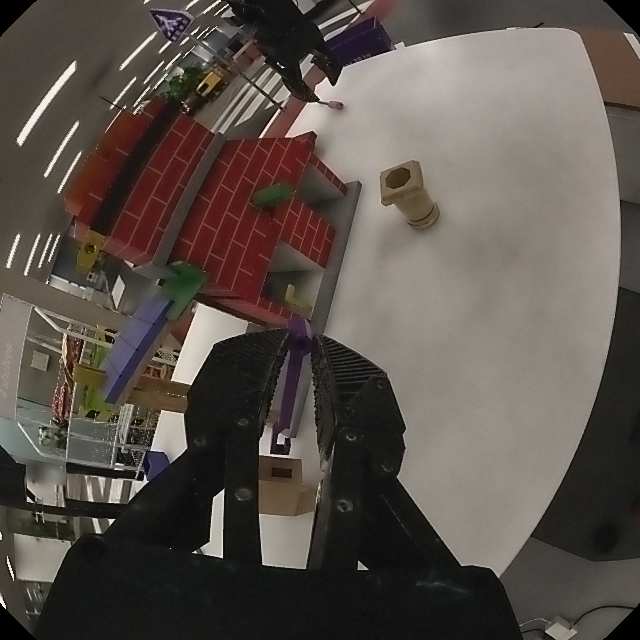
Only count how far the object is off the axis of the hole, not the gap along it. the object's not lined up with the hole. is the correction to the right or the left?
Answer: to the right

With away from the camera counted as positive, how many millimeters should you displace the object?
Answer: -10.6 mm

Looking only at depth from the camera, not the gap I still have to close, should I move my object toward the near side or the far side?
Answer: Toward the near side.

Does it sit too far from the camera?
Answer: Yes.

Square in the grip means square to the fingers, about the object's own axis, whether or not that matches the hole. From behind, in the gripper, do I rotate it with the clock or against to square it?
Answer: with
